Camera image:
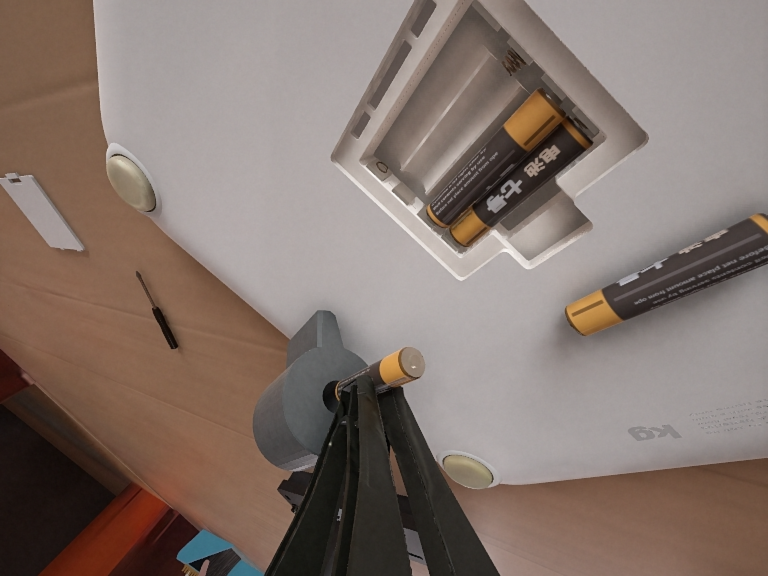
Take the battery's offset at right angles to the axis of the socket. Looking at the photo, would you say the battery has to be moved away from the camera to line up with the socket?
No
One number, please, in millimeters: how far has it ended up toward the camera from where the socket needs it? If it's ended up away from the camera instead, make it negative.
-3.5 mm
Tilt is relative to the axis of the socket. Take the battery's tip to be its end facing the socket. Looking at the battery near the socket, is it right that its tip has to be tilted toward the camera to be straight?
Yes
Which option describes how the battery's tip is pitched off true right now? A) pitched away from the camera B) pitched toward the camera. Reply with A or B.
A
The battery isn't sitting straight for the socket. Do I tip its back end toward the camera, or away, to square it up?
Away
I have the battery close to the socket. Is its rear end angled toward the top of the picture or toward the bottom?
Bottom
